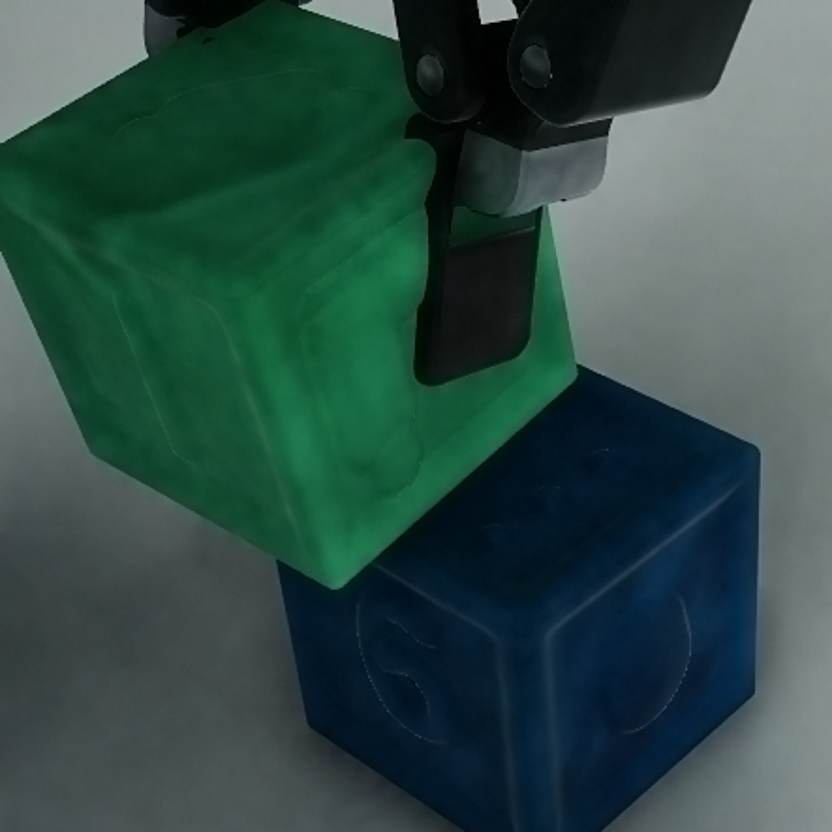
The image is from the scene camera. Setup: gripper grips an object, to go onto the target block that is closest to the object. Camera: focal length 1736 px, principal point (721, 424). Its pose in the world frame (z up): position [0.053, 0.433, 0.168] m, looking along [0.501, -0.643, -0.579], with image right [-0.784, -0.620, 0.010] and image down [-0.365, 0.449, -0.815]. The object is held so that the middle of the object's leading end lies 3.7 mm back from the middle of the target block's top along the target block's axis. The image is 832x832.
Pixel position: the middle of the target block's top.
(514, 459)
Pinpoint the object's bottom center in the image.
(337, 418)
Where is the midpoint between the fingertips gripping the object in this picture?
(346, 323)
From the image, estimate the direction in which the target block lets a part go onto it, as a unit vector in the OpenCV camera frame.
[-0.01, 0.82, 0.58]
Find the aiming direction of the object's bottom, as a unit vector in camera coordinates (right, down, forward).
[0.07, 0.74, 0.67]
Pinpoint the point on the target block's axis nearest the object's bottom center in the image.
(512, 439)
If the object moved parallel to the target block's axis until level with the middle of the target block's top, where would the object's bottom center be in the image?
(340, 437)
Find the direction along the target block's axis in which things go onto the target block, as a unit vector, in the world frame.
[0.00, 0.00, -1.00]
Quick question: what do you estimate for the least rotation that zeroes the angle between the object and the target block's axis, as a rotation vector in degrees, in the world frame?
[8, 0, 0]
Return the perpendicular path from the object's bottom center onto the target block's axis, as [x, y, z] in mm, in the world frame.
[-24.9, -12.9, 0.0]
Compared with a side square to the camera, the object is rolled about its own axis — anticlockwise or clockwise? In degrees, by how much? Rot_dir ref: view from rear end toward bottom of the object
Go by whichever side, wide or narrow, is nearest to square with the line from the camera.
34° anticlockwise
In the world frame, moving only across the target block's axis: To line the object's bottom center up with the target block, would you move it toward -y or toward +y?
-y
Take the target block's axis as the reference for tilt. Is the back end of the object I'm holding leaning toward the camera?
Yes.
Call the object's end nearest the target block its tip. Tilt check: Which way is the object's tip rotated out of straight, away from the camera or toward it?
The tip is rotated 6° away from the camera.
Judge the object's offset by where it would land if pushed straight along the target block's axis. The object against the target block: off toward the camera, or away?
away
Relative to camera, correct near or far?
Near
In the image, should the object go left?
No
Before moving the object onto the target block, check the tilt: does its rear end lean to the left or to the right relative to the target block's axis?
Left
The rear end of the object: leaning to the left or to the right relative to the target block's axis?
Left
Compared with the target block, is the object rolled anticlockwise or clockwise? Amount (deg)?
2° anticlockwise
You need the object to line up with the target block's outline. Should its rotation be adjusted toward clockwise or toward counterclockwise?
It should be adjusted toward clockwise.
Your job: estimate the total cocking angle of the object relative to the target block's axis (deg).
8
